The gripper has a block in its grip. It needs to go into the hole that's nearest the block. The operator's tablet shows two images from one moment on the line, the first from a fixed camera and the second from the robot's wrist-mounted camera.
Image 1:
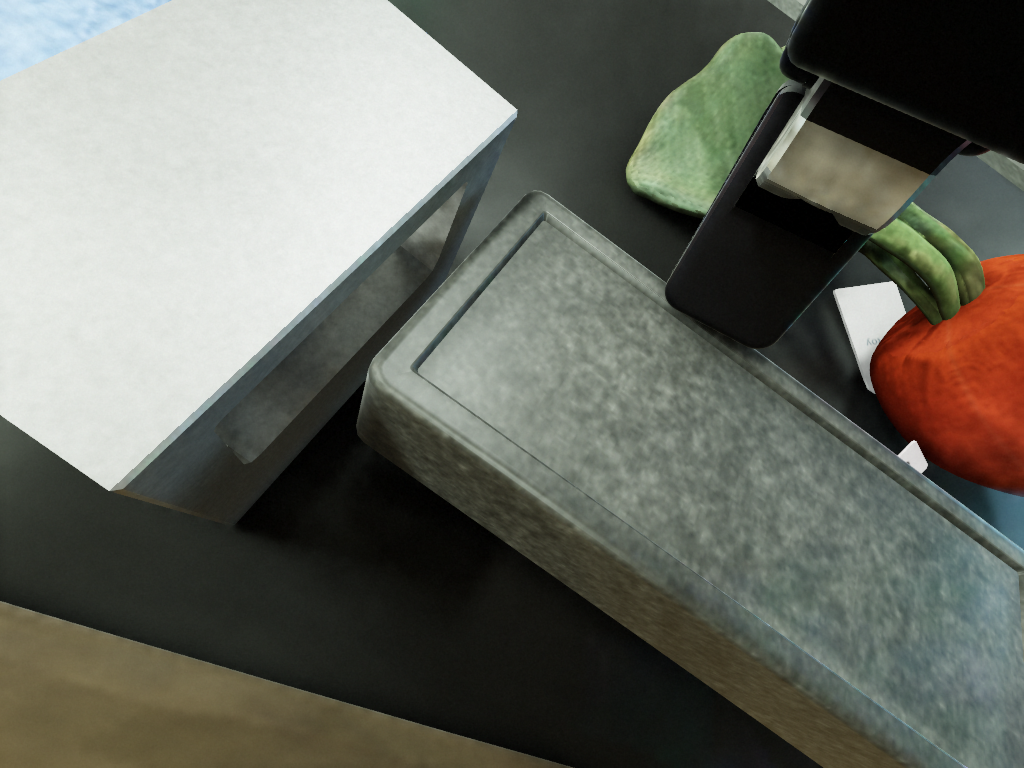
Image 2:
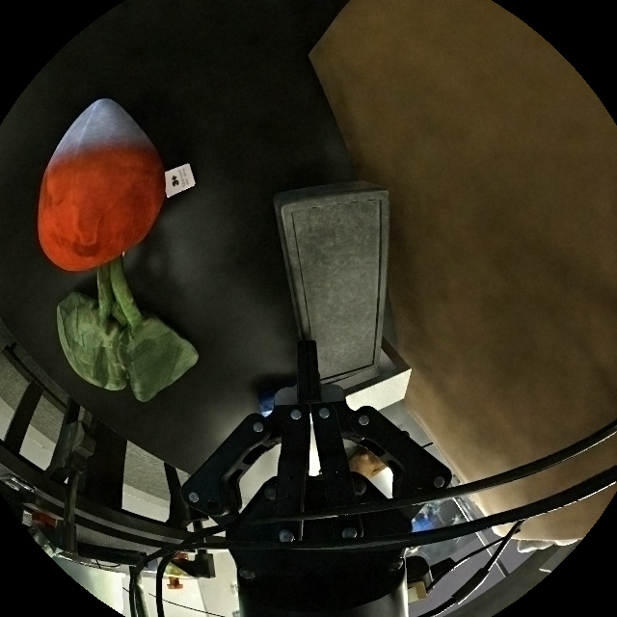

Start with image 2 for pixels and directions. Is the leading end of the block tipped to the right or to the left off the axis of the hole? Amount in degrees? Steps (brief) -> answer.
Leading end at [340, 364]
50 mm back along its center line: [338, 314]
If it were straight, that would be at [337, 311]
The difference has a component of 0.5 px to the right
At about 1.54 px/mm, that's 0.5 / 1.54 = 0.3 mm
Its back end leans asin(0.3 / 50) = 0° that way
Answer: 0 deg

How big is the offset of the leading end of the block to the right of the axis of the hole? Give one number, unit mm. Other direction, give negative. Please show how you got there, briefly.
Leading end at [340, 364], hole at [359, 367]
Gap along the axis ≈ 8.2 mm
Pushed straight in, it lands at [341, 370]
Its miss has a component of 18.3 px to the left
Scale that way ≈ 1.24 px/mm
Offset = 18.3 / 1.24 = 14.8 mm
Answer: -14.8

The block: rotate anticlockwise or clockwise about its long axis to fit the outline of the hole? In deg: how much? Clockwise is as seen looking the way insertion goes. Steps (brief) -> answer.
Across its leading end, its midline runs from [308, 372] to [371, 355]
Matched to the hole, that would run from [309, 375] to [369, 352]
So it's rolled about 5° clockwise
Answer: anticlockwise, 5 deg

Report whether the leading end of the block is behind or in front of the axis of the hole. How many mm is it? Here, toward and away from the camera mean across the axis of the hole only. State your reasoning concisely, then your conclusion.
Image 2: leading end at [340, 364], hole at [359, 367]
Image 1: leading end at [442, 306], hole at [356, 325]
Let g be the gap along the axis, d the offset away from image 2's camera, and s the offset to the right in image 2
s ≈ -14.8 mm
In image 2 it looks 2.3 mm out along the axis: 0.66 g + 0.75 d + 0.04 s = 2.3
In image 1 it looks 9.8 mm out along the axis: 0.98 g + 0.15 d - 0.16 s = 9.8
Solving: g = 8.1 mm, d = -3.3 mm
Answer: in front, 3.3 mm

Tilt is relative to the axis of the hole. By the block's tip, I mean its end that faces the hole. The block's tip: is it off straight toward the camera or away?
Away, by 3°.

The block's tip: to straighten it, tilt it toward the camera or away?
Toward, by 3°.

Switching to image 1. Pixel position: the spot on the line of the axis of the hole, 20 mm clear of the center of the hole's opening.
[450, 398]

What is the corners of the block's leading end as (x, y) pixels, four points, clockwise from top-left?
[533, 182], [489, 271], [349, 433], [361, 368]

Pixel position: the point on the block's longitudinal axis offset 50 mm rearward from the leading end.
[654, 459]

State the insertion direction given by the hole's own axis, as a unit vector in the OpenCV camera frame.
[-0.78, -0.61, -0.08]

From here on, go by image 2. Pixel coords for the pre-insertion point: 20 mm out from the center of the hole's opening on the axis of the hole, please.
[359, 349]

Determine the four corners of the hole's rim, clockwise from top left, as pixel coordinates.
[321, 365], [378, 345], [397, 367], [335, 392]

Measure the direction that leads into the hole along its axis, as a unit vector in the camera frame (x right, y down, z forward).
[0.12, 0.82, 0.56]

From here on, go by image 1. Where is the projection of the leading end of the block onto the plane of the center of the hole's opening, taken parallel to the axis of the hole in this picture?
[408, 278]
